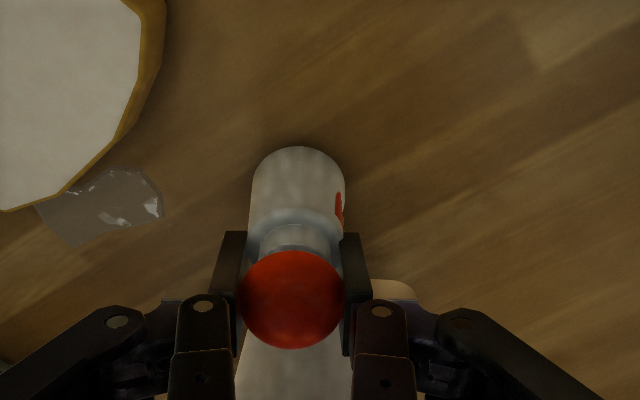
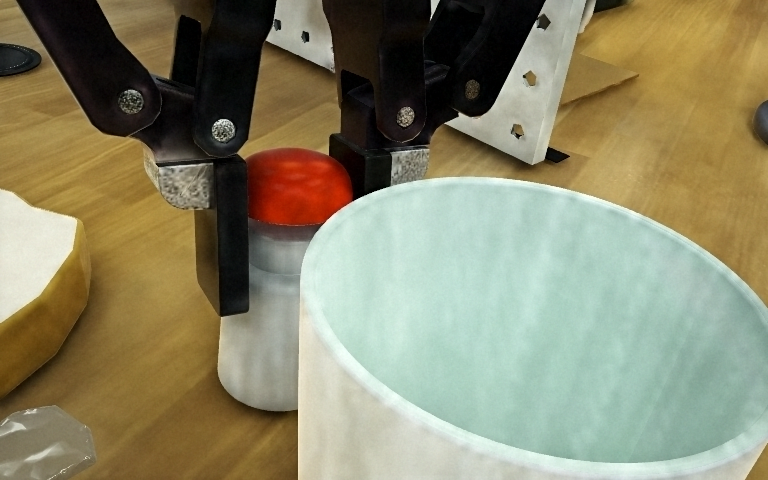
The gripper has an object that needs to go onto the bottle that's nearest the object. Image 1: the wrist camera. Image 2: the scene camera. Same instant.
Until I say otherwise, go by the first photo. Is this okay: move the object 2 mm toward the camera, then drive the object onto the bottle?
No. Swing the object's back end 7.6 deg away from the camera, pivoting on its leading end. Then make that move, and slide it straight on.
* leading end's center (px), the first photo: (292, 293)
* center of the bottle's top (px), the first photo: (294, 273)
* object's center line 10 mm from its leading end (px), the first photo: (291, 315)
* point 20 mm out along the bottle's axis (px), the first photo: (291, 323)
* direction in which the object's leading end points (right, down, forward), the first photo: [-0.04, -0.42, 0.91]
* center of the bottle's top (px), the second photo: (287, 218)
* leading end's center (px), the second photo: (291, 202)
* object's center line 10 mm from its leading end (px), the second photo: (292, 163)
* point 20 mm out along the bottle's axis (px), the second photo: (292, 146)
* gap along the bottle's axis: 6 mm
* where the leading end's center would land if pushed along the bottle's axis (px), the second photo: (290, 223)
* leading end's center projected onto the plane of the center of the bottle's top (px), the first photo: (293, 280)
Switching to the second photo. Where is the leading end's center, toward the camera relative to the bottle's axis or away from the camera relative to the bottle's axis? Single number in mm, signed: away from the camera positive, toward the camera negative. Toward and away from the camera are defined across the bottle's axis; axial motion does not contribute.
-2
